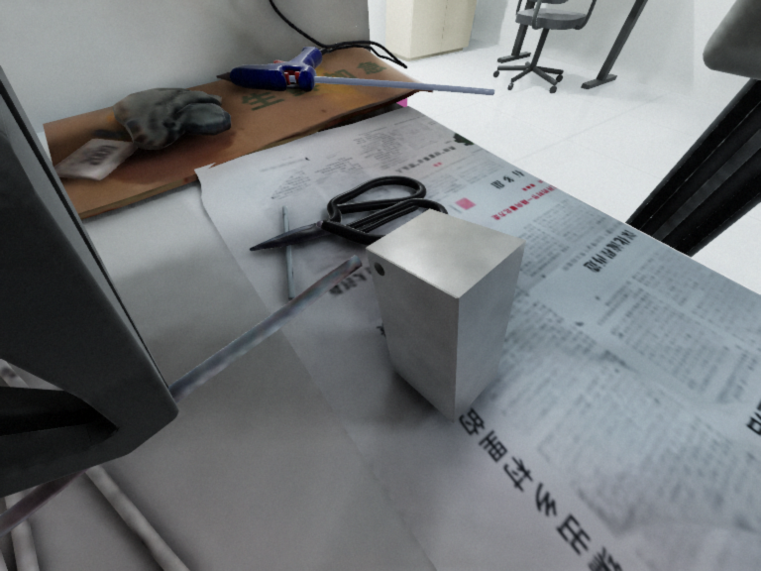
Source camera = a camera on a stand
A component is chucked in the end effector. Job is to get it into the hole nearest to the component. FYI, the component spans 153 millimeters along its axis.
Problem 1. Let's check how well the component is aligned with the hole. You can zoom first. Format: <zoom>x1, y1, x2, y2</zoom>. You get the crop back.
<zoom>290, 200, 410, 320</zoom>
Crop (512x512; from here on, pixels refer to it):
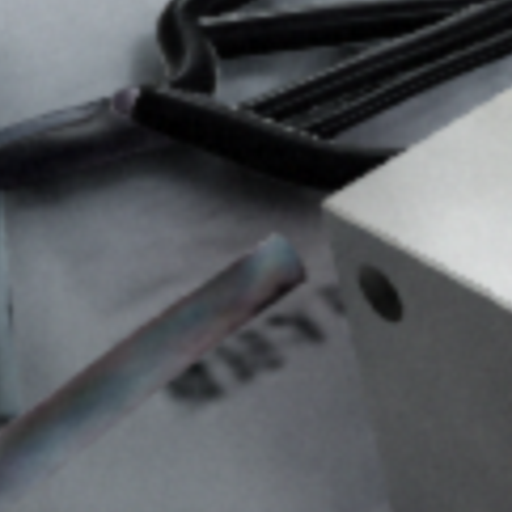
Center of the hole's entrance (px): [380, 294]
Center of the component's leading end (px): [290, 256]
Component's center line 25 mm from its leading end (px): [43, 441]
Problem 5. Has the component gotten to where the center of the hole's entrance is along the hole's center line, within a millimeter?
No
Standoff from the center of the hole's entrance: 6 mm
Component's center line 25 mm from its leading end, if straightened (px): [29, 418]
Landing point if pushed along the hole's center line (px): [342, 224]
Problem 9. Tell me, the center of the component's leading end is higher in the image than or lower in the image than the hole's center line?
Higher
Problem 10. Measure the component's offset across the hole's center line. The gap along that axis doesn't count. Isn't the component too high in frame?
Yes
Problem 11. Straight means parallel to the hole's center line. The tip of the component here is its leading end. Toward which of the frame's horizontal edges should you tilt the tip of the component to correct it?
Toward the bottom edge
